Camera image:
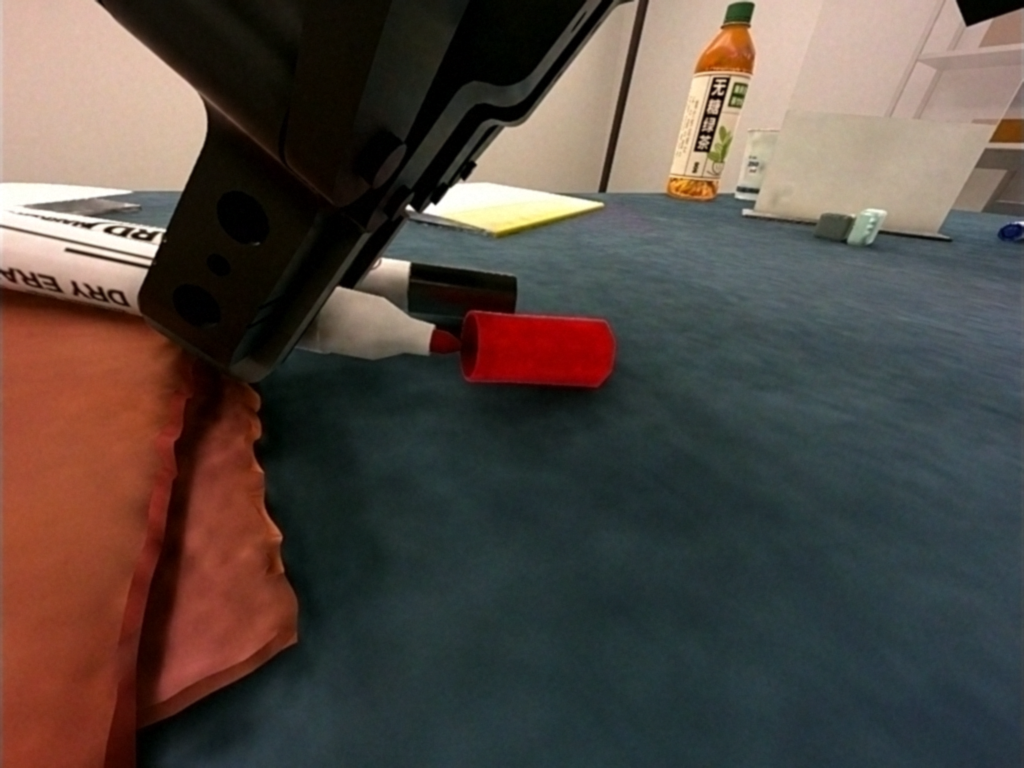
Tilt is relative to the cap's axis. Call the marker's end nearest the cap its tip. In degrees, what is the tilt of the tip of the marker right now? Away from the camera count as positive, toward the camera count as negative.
-19°

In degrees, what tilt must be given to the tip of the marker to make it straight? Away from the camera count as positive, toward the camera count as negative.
+19°

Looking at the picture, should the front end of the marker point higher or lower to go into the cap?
higher

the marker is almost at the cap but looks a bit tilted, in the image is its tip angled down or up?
its tip is angled down.
